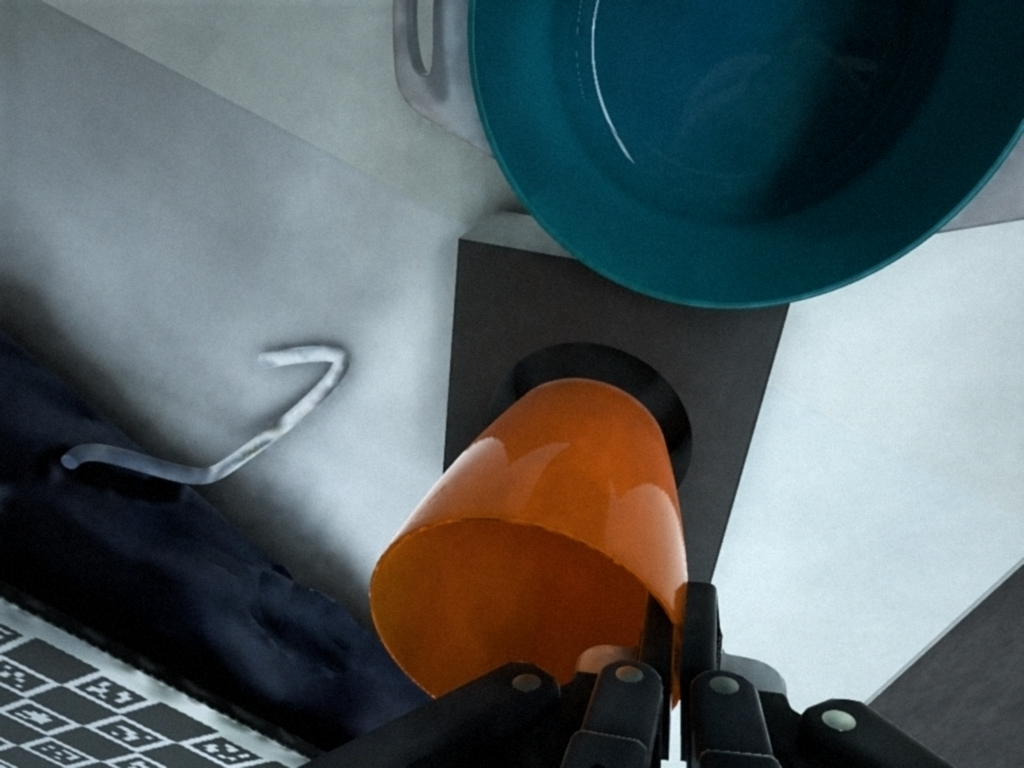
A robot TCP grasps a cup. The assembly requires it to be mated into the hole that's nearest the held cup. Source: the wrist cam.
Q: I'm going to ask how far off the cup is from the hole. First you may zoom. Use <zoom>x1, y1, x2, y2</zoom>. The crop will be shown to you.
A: <zoom>360, 280, 820, 740</zoom>
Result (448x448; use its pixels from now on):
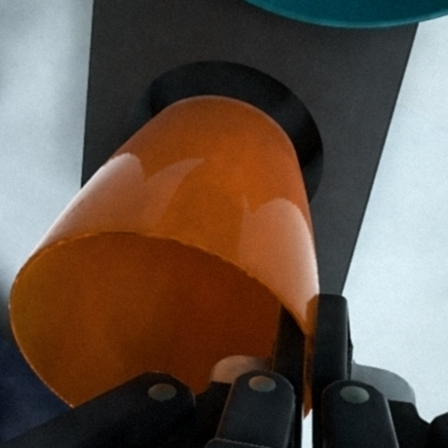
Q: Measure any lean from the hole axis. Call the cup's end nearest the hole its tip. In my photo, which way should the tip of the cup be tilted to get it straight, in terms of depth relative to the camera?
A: Away from the camera
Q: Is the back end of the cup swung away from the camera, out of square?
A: Yes
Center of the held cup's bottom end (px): [219, 161]
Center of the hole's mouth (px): [220, 154]
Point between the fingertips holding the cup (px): [313, 331]
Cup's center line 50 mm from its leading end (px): [183, 268]
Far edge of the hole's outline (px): [191, 230]
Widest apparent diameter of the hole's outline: 203 px
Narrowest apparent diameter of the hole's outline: 173 px
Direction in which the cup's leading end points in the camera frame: [0.27, -0.52, 0.81]
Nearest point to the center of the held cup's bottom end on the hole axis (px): [217, 160]
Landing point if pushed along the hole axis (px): [221, 155]
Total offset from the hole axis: 0.4 mm
